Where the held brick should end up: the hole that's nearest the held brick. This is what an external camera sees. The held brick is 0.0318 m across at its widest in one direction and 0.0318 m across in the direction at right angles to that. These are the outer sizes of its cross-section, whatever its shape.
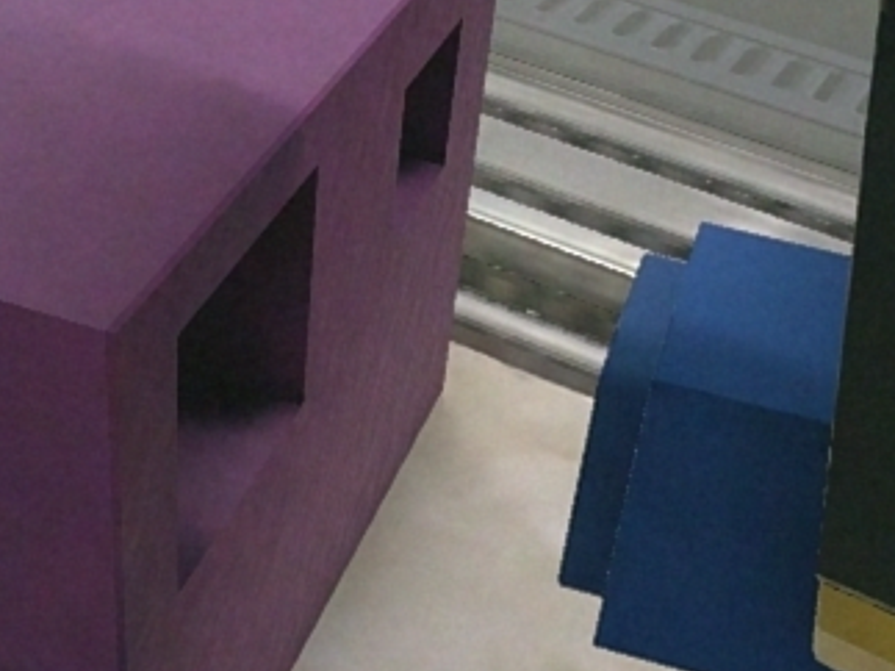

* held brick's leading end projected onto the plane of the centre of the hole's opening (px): (277, 322)
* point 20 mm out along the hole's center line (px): (436, 430)
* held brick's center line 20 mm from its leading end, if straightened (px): (797, 471)
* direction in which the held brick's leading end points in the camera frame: [-0.96, -0.24, 0.15]
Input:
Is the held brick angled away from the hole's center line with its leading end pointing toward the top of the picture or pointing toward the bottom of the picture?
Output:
down
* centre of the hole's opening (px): (249, 375)
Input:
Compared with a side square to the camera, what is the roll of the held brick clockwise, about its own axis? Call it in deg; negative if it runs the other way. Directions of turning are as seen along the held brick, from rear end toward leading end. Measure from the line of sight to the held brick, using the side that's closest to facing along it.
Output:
-35
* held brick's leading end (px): (601, 415)
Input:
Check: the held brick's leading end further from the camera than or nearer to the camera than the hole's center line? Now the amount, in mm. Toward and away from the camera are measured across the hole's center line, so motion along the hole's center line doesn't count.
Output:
further, 4.1 mm
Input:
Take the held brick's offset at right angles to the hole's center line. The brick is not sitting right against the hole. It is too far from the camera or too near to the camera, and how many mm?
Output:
Too far from the camera, by 4.1 mm.
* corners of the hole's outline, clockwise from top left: (318, 163), (303, 404), (177, 595), (177, 335)
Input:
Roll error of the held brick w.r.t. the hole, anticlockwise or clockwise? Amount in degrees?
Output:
clockwise, 4°
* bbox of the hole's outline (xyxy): [177, 163, 318, 595]
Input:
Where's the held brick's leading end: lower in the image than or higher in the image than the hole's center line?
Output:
higher
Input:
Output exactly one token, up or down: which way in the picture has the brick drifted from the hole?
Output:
up
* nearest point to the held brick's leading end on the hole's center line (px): (581, 472)
